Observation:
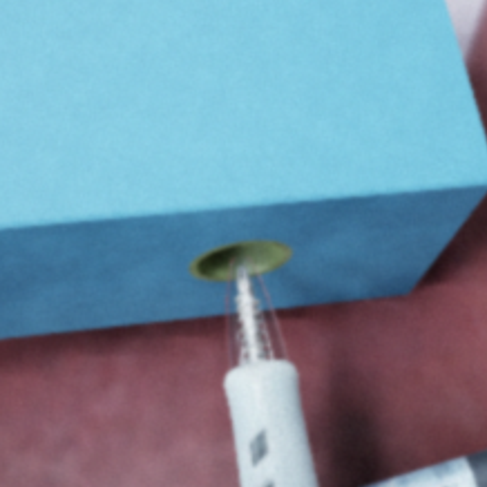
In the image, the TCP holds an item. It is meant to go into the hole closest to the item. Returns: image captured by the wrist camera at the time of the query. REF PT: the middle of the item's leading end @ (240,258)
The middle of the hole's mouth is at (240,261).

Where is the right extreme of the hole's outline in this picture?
(284,253)
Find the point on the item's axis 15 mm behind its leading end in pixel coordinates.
(257,354)
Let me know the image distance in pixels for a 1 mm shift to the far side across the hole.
2.3
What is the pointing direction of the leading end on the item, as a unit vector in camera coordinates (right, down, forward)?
[-0.16, -0.89, 0.42]
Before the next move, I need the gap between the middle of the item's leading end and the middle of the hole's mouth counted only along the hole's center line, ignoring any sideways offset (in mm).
1.2
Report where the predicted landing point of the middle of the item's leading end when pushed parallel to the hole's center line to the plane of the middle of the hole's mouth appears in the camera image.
(239,250)
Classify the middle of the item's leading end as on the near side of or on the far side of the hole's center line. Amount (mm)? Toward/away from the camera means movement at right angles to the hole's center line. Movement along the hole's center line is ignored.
4.6 mm to the near side
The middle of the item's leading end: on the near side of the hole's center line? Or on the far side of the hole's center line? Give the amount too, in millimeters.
4.6 mm to the near side
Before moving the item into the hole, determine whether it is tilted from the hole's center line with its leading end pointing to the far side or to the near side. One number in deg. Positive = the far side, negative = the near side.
-2
